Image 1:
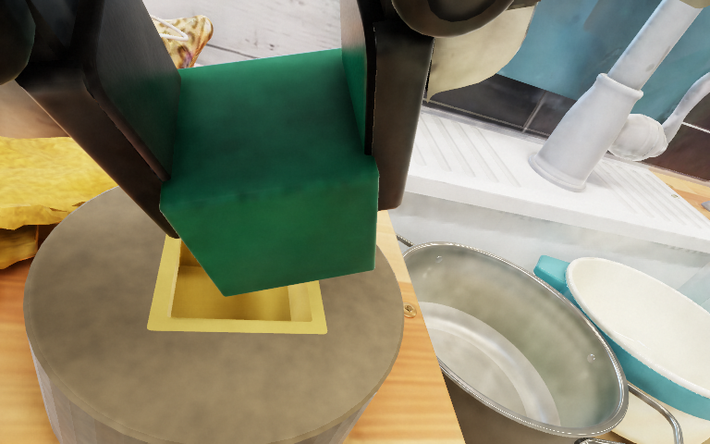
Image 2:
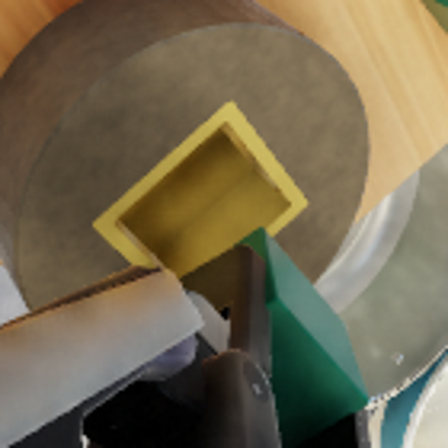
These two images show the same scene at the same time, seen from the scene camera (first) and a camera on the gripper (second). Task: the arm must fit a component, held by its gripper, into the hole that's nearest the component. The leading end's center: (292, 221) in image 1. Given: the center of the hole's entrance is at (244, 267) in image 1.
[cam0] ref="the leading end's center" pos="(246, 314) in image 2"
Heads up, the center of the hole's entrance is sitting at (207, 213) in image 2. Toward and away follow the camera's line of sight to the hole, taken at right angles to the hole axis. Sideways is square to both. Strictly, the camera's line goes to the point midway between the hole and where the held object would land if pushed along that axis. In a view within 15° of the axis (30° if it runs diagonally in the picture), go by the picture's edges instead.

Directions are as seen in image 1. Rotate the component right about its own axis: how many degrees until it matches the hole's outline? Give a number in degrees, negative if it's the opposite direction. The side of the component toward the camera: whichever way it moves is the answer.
-2
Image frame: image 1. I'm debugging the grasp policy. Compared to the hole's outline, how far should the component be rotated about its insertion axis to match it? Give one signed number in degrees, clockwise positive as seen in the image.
2°
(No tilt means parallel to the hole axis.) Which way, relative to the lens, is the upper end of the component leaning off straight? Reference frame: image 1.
Toward the lens
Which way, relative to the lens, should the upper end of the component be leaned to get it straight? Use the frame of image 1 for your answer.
Away from the lens
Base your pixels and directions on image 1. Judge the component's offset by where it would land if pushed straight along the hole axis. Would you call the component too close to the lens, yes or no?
Yes
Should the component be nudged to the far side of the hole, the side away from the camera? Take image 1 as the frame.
Yes
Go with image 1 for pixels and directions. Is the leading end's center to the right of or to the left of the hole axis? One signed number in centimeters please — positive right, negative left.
0.79
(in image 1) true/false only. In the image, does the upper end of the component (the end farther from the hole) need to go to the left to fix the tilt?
false
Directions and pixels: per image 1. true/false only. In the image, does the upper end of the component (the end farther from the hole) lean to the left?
true
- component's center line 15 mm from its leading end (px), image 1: (280, 176)
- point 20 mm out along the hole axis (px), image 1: (258, 206)
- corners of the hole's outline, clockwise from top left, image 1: (183, 219), (299, 232), (312, 322), (166, 317)
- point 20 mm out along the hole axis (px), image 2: (253, 263)
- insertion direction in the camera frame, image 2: [-0.55, -0.41, 0.73]
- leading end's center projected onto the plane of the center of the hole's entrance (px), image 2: (194, 254)
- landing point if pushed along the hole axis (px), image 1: (271, 294)
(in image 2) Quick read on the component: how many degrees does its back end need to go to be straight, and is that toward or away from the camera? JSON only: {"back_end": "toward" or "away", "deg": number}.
{"back_end": "away", "deg": 23}
